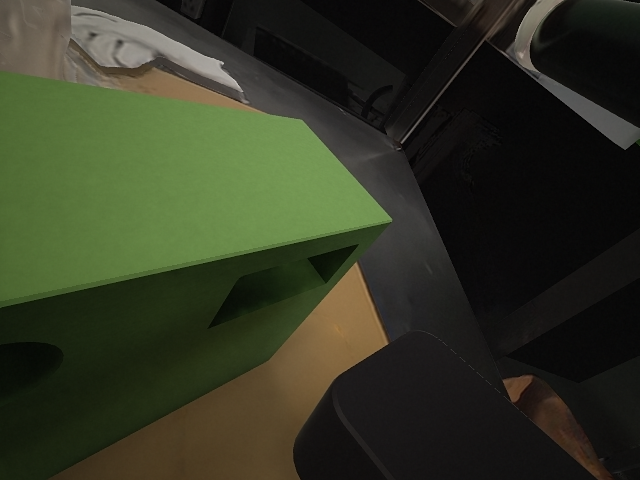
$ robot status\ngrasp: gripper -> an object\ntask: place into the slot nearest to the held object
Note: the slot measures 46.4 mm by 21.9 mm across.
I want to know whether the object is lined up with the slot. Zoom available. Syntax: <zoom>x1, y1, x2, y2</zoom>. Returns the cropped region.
<zoom>170, 90, 560, 480</zoom>
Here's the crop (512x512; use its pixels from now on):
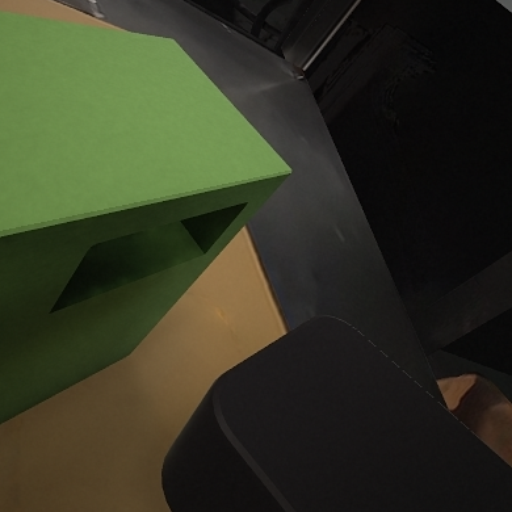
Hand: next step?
Tilt the object's rear end 8° left and 11° away from the camera, pivoting on its leading end. Shift the object 1.6 mm away from the camera. Then guide it straight in.
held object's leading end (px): [248, 371]
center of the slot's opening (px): [161, 251]
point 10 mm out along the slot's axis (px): [187, 288]
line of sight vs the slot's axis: 72°
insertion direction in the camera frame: [-0.57, -0.74, 0.36]
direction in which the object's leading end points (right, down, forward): [-0.65, -0.57, 0.51]
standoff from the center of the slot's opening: 30.0 mm
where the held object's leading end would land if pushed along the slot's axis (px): [161, 247]
